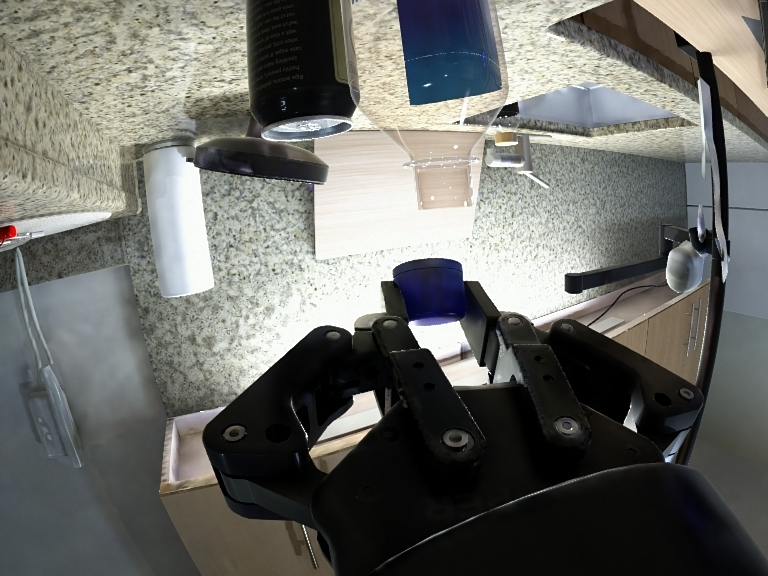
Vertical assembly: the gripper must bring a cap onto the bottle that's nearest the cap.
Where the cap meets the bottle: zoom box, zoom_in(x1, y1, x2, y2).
zoom_in(320, 140, 530, 350)
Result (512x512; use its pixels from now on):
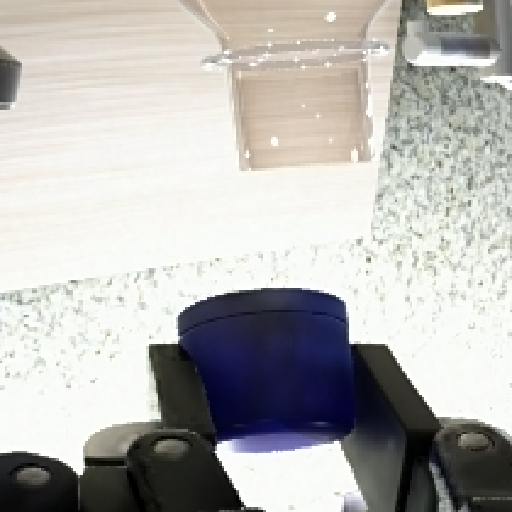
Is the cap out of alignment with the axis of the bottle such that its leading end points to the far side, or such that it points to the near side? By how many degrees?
26.5 degrees to the far side
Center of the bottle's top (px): [306, 165]
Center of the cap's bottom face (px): [261, 314]
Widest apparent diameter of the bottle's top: 145 px
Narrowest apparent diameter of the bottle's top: 4 px
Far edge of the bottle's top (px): [303, 164]
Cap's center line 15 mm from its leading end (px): [268, 396]
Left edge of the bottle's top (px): [233, 171]
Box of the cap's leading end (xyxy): [175, 286, 346, 337]
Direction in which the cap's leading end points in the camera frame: [-0.05, -0.97, 0.25]
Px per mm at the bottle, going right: 5.7
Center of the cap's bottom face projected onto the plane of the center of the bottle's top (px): [249, 170]
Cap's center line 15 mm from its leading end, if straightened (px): [267, 395]
